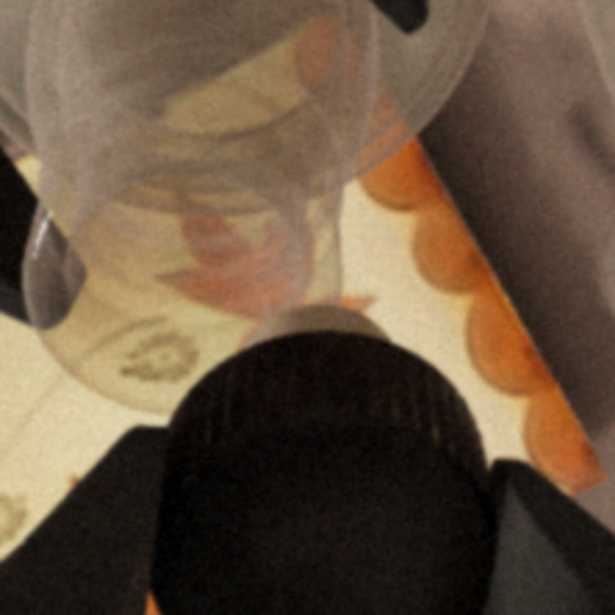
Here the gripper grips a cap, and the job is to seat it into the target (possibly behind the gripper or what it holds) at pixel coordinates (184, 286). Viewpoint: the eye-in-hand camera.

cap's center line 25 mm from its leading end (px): x=324, y=547
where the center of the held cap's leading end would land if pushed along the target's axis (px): x=317, y=350
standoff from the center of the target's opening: 3.2 mm
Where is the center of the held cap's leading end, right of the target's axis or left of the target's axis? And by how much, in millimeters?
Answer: right, 12.7 mm
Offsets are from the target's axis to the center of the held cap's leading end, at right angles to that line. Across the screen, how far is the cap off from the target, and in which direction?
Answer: 12.7 mm to the right
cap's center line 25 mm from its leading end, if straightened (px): x=328, y=549
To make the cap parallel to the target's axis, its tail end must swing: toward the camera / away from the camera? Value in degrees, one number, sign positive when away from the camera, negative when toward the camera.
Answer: 0
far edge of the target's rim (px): x=184, y=390
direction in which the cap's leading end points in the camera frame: [-0.08, -0.34, 0.94]
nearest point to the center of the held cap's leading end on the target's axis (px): x=182, y=304
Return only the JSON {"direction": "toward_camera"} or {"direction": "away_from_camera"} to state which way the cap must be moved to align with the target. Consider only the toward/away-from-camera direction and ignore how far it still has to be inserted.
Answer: {"direction": "toward_camera"}
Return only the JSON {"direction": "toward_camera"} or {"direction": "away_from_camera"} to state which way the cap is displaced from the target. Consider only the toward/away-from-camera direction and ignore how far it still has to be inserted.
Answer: {"direction": "away_from_camera"}
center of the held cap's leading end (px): x=318, y=369
